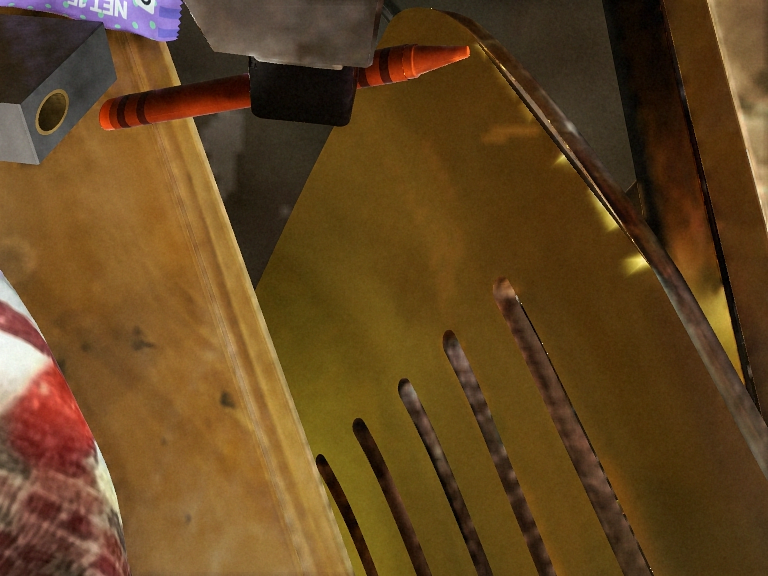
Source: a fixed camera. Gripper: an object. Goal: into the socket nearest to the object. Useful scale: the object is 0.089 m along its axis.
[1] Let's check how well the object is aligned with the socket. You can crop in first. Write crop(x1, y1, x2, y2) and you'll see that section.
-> crop(0, 0, 280, 280)
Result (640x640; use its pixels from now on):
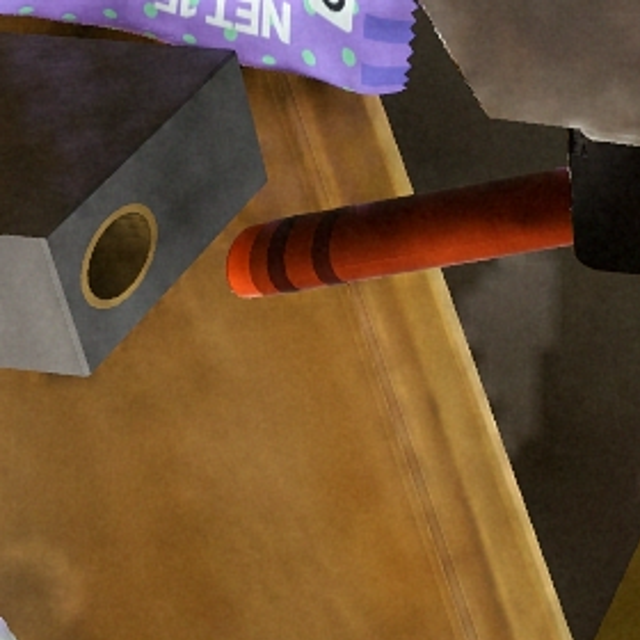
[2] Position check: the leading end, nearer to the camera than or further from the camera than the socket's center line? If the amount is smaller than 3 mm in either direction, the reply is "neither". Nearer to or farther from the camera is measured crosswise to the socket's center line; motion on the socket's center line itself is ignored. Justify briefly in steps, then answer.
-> Leading end at (247, 262), socket at (120, 255)
Gap along the axis ≈ 11.6 mm
Pushed straight in, it lands at (148, 252)
Its miss has a component of 28.7 px further from the camera
Scale that way ≈ 5.23 px/mm
Offset = 28.7 / 5.23 = 5.5 mm
=> further
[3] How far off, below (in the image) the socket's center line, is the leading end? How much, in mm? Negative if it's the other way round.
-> -0.6
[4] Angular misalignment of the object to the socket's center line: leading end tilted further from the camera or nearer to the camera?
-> further
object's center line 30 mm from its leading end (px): (504, 216)
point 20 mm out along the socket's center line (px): (295, 272)
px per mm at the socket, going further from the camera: 5.3
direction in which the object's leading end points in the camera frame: [-0.96, 0.11, 0.27]
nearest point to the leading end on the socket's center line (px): (220, 265)
